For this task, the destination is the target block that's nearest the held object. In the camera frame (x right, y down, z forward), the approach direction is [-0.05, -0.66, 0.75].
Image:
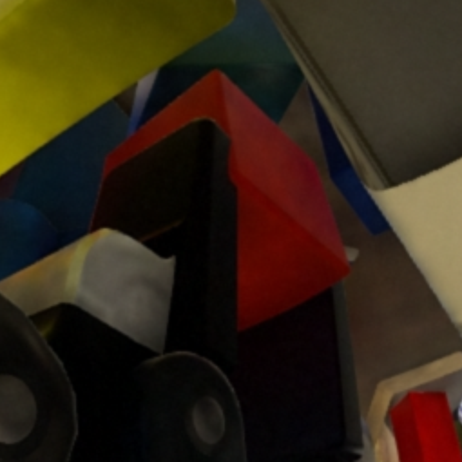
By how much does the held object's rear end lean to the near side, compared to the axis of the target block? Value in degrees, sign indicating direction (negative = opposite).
0

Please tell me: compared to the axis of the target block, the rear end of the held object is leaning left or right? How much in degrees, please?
1 degree left

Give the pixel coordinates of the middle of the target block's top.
[210, 121]

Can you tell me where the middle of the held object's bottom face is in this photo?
[210, 159]

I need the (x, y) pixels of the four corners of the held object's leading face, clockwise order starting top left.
[102, 156], [216, 64], [317, 161], [205, 232]

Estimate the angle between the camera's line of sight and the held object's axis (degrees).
40

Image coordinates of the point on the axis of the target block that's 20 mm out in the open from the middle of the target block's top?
[210, 184]

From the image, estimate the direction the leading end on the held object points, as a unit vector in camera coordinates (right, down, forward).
[-0.04, -0.66, 0.75]

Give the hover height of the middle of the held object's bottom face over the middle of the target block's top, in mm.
13

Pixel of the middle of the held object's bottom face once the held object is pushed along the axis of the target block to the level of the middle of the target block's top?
[210, 120]

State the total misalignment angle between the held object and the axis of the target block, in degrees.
1

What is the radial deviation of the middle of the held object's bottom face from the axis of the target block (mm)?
0
